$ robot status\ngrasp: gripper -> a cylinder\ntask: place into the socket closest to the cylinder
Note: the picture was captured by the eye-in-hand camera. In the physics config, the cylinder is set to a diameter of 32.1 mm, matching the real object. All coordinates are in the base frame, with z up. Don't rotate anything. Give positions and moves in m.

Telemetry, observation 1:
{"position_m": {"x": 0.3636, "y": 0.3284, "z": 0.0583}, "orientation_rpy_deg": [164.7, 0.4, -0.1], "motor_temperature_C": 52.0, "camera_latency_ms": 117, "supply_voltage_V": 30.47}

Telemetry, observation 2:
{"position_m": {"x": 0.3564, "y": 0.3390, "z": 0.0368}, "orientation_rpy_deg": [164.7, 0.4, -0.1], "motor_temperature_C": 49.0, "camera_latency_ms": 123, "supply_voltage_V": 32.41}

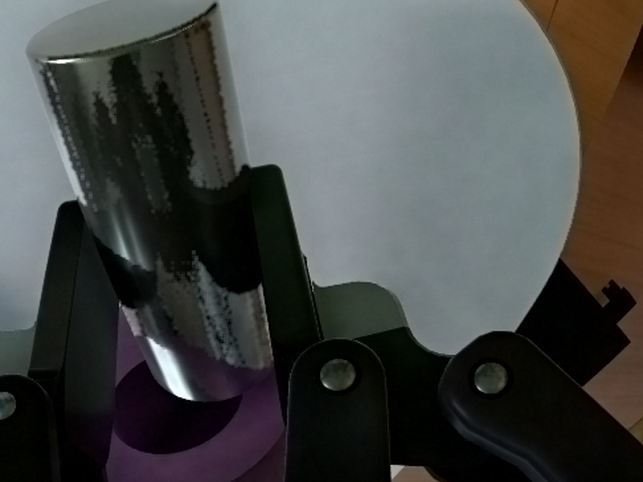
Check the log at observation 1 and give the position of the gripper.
{"x": 0.3636, "y": 0.3284, "z": 0.0583}
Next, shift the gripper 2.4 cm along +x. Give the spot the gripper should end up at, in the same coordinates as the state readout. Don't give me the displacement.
{"x": 0.3804, "y": 0.3390, "z": 0.0368}
